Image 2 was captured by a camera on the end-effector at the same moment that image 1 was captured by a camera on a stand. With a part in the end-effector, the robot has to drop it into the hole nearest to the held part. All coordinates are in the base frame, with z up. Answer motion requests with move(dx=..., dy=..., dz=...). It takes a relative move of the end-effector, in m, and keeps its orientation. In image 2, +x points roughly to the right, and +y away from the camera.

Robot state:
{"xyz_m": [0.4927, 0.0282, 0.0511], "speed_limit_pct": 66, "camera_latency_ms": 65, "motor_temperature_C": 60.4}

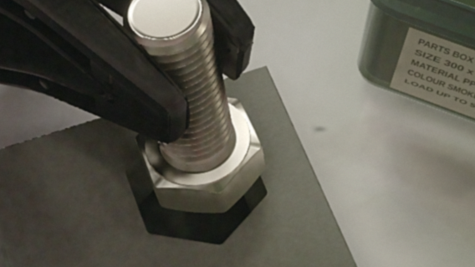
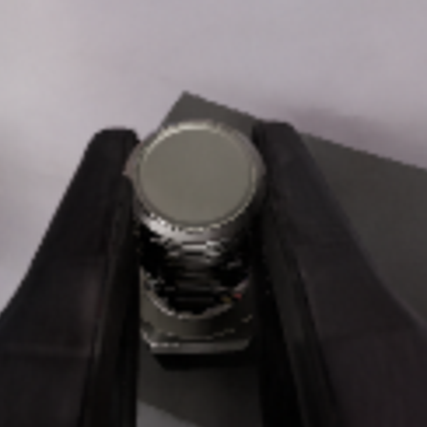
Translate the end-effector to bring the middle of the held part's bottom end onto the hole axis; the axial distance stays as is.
move(dx=0.0024, dy=0.0002, dz=0.0000)
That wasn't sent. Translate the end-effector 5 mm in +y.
move(dx=0.0000, dy=0.0050, dz=0.0000)
